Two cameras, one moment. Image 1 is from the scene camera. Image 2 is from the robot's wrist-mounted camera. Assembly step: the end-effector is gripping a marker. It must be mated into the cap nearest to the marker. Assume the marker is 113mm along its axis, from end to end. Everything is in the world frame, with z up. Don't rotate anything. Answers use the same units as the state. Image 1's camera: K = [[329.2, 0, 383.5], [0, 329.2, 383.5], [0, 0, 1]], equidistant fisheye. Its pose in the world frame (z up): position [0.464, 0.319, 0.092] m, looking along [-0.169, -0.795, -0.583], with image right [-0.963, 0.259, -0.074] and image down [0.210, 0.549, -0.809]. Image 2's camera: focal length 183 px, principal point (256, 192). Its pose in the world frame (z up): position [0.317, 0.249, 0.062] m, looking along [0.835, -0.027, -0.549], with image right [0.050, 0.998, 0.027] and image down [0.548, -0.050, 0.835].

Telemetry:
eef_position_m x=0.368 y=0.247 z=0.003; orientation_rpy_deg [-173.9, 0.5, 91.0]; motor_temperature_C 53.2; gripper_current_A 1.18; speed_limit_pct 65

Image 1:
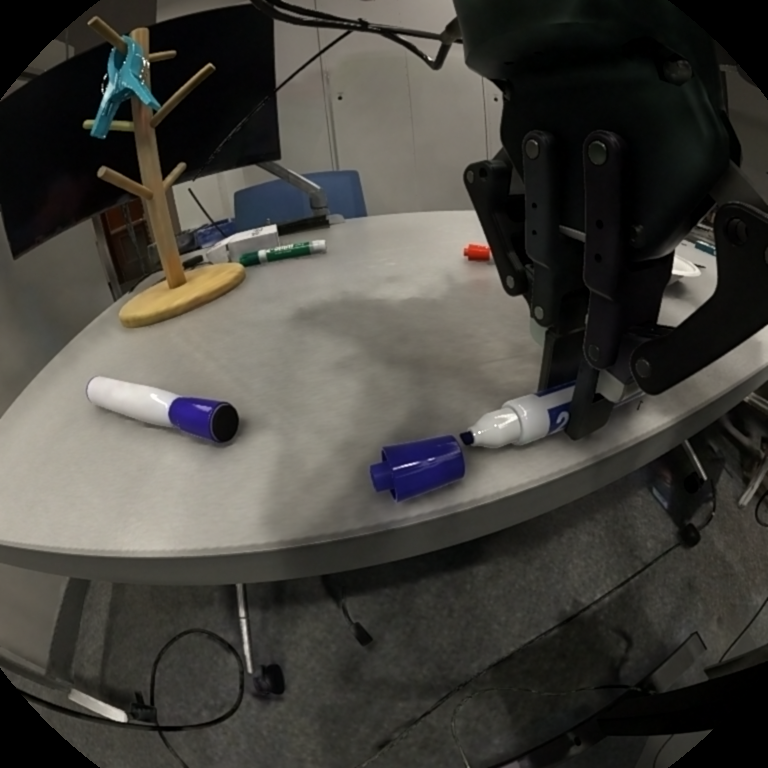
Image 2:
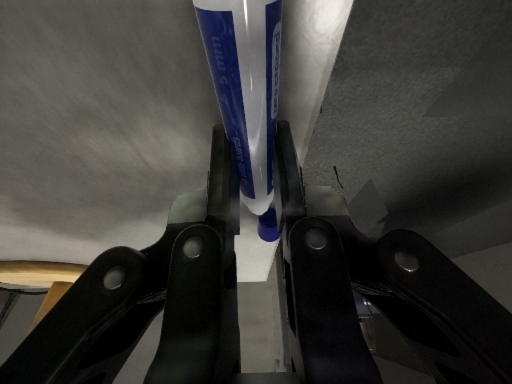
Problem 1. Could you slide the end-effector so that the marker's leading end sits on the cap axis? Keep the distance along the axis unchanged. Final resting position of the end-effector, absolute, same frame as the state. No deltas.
x=0.368 y=0.254 z=0.003

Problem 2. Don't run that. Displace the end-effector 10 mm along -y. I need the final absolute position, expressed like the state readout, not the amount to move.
x=0.368 y=0.237 z=0.003
